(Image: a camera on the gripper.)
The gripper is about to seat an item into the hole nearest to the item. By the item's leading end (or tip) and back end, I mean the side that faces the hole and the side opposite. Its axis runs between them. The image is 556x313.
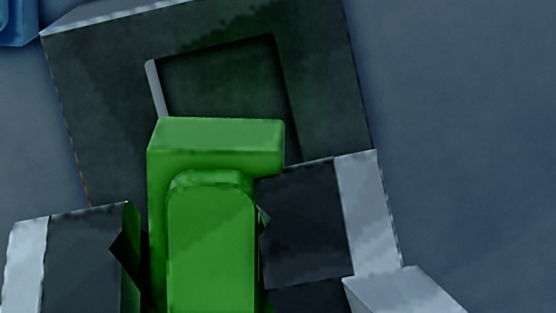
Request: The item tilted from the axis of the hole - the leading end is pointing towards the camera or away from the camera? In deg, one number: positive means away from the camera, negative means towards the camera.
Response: -5
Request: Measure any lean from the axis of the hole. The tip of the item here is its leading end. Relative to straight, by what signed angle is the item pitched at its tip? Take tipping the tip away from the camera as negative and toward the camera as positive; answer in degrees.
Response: +5°
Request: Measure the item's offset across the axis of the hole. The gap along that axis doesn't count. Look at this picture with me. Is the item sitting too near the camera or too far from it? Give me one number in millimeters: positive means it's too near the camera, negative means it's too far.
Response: -1.9 mm
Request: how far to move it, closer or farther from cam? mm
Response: closer, 1.9 mm
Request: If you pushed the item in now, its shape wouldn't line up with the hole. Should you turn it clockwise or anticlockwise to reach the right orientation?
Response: Turn it anticlockwise.
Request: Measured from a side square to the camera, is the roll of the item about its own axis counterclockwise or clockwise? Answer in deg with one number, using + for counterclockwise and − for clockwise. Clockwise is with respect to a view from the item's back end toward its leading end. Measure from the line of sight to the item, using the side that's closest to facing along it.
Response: 9
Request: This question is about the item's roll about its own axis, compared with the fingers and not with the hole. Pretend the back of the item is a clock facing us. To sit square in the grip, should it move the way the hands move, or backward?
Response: It should move backward, 14°.
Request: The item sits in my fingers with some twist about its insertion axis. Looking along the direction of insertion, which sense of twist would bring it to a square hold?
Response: Counterclockwise
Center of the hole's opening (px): (235, 156)
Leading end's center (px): (221, 230)
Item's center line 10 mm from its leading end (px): (214, 269)
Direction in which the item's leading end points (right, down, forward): [0.11, -0.33, 0.94]
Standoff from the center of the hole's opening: 25.7 mm
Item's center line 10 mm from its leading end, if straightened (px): (215, 262)
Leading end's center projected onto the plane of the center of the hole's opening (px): (232, 167)
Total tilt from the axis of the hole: 5 degrees
